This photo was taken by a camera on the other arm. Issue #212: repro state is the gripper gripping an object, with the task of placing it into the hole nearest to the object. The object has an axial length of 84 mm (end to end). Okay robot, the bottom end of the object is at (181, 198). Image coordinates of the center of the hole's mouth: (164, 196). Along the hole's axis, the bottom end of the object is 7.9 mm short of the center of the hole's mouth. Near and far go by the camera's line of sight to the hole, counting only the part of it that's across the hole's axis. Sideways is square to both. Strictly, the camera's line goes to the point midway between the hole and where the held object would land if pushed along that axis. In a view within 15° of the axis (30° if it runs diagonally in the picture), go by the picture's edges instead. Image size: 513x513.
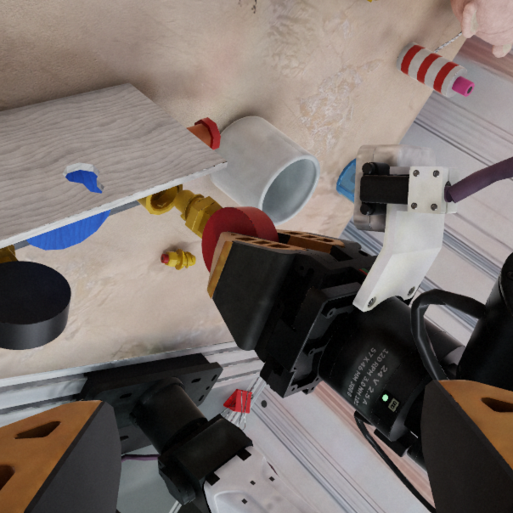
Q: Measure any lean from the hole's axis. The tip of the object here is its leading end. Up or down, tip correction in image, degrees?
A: Up 2°

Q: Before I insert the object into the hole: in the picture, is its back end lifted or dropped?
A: Lifted

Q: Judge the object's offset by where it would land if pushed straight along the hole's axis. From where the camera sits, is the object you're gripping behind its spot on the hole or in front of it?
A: Behind

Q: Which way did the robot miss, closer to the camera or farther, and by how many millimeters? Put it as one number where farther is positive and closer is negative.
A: +5 mm

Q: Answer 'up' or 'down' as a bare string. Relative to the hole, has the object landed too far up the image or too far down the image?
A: up

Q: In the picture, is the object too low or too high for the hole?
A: It's too high in the picture.
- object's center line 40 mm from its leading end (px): (219, 229)
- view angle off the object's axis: 49°
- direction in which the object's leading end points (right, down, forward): [-0.65, -0.53, 0.54]
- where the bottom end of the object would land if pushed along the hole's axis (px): (175, 192)
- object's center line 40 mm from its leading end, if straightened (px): (219, 232)
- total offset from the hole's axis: 8 mm
